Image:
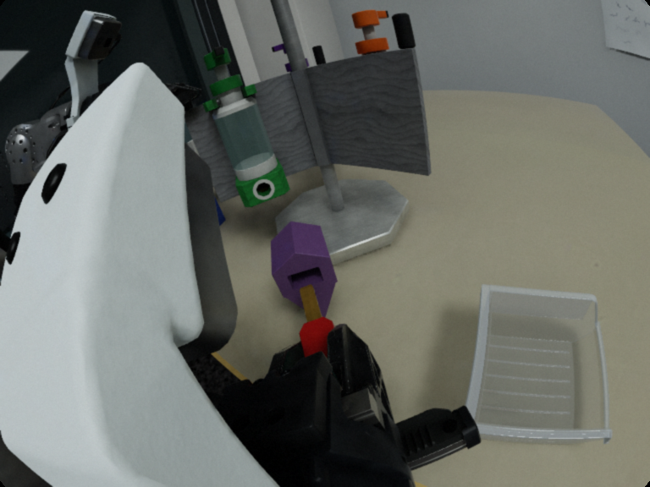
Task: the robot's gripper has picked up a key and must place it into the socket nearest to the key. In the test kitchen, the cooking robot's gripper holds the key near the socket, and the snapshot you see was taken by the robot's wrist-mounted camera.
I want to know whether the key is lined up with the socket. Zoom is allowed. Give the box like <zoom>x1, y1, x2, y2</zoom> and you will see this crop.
<zoom>260, 210, 420, 370</zoom>
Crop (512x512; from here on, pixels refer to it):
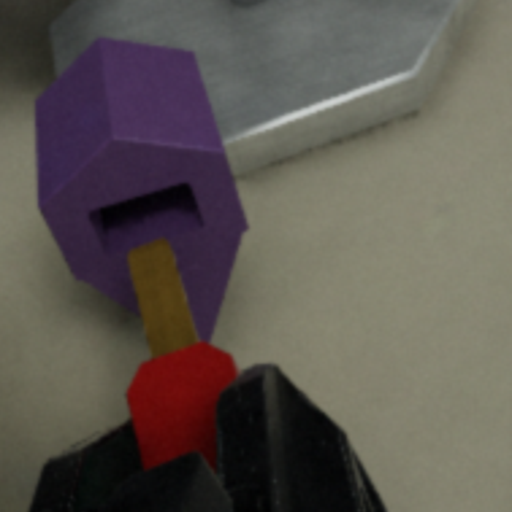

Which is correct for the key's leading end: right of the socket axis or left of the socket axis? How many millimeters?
0.8 mm left

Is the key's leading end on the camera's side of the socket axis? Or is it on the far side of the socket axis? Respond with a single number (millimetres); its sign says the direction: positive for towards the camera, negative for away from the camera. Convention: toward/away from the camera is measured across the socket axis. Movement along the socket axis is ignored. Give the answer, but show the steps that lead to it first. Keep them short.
Leading end at (147, 245), socket at (146, 220)
Gap along the axis ≈ 15.1 mm
Pushed straight in, it lands at (139, 197)
Its miss has a component of 23.2 px towards the camera
Scale that way ≈ 3.46 px/mm
Offset = 23.2 / 3.46 = 6.7 mm
Answer: 6.7

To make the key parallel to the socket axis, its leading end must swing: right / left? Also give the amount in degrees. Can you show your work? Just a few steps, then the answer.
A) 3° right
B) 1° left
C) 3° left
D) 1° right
Leading end at (147, 245)
30 mm back along its center line: (180, 368)
If it were straight, that would be at (168, 358)
The difference has a component of 10.2 px right
At about 5.6 px/mm, that's 10.2 / 5.6 = 1.8 mm
Its tail end leans asin(1.8 / 30) = 3° that way, so its leading end points left
Answer: A

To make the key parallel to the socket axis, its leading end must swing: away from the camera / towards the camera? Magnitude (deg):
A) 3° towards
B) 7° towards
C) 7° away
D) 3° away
C

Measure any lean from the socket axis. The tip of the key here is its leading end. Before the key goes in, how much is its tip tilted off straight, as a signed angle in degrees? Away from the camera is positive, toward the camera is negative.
-7°

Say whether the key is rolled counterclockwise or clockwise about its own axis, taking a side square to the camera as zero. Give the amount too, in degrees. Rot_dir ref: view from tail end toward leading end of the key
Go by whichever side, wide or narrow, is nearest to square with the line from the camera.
10° counterclockwise

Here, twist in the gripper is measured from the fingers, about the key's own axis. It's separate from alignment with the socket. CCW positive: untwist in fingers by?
+7°

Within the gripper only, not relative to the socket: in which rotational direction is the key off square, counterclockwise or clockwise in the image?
Clockwise
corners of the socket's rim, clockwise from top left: (86, 212), (188, 181), (205, 227), (107, 256)
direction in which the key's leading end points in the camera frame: [-0.24, -0.64, 0.73]
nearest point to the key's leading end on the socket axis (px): (155, 267)
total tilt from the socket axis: 8°
